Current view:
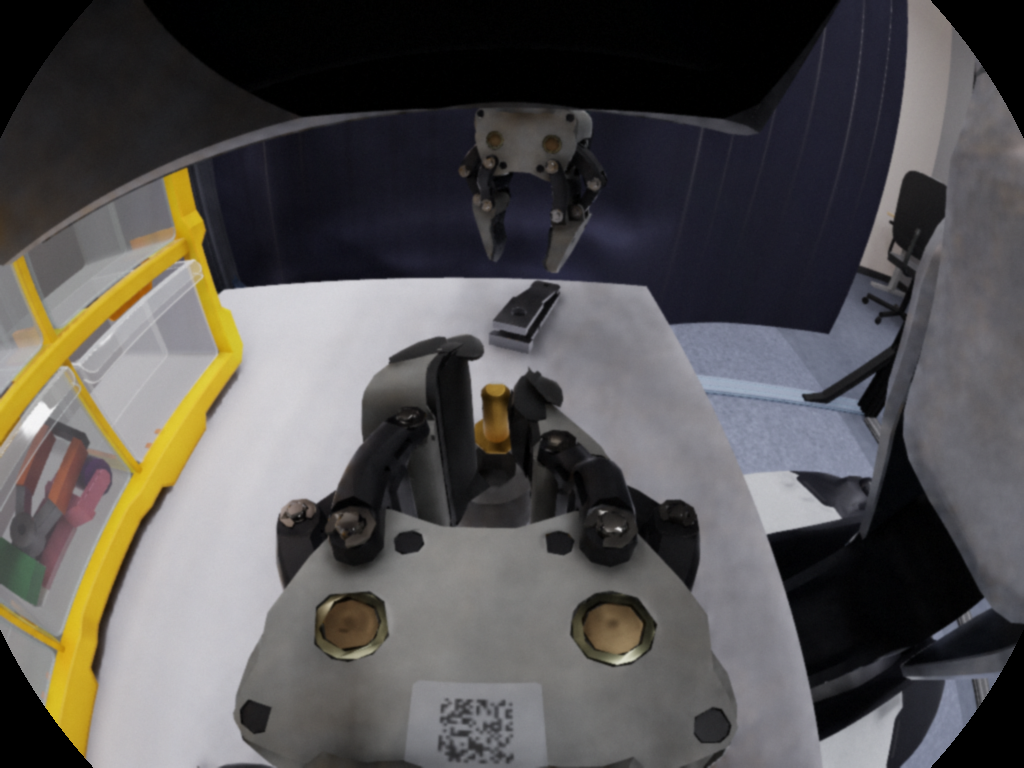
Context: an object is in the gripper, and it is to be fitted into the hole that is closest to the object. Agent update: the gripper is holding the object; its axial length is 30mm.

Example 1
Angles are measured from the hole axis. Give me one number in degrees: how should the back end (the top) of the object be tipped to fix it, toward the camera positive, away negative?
-10°

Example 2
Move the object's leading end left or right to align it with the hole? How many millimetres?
Left, 3 mm

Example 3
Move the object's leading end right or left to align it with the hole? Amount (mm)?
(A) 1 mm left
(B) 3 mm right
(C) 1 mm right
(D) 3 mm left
D
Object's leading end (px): [496, 435]
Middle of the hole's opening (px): [490, 465]
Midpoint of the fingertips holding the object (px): [495, 395]
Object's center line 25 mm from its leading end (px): [495, 396]
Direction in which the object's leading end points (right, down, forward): [-0.02, 0.64, 0.77]
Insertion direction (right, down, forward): [-0.03, 0.76, 0.65]
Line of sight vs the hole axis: 38°
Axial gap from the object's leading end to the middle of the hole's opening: 20 mm
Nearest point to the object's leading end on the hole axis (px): [490, 435]
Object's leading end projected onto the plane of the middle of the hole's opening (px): [496, 464]
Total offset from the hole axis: 3 mm
